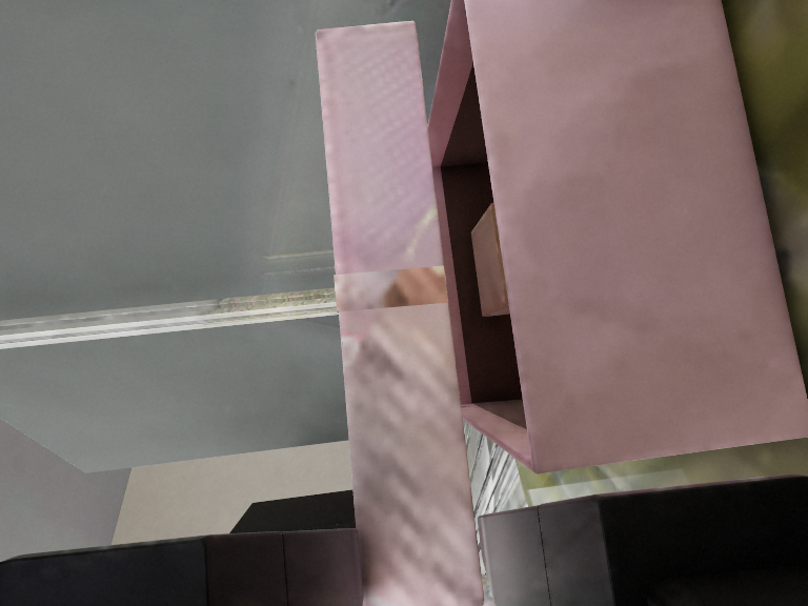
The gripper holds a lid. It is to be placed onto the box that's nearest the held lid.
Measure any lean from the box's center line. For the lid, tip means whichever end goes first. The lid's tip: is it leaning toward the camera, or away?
toward
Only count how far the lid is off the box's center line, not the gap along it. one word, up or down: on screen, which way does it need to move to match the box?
up
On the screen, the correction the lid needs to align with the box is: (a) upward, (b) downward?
(a) upward
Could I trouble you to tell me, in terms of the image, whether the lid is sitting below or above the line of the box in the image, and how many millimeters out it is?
Below, 24.6 mm
